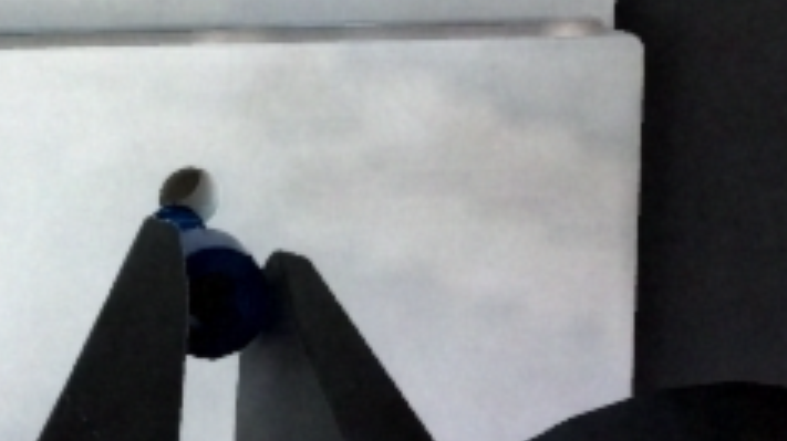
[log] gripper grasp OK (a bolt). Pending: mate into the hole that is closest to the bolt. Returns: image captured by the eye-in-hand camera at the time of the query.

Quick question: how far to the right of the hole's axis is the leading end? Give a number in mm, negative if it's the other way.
-6
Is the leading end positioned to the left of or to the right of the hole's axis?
left
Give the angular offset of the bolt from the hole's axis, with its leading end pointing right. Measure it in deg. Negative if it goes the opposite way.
1.4
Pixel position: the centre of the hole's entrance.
x=190, y=197
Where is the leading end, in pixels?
x=173, y=233
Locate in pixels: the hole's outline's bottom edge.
x=190, y=227
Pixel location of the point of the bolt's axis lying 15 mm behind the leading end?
x=192, y=266
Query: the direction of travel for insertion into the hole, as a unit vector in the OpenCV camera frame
[-0.25, -0.07, 0.96]
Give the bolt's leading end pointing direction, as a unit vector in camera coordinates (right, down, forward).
[-0.23, -0.04, 0.97]
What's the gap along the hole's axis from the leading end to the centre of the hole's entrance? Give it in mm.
17 mm
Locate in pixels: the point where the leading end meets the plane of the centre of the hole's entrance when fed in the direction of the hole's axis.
x=152, y=199
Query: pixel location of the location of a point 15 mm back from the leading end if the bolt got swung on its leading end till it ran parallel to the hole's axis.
x=195, y=269
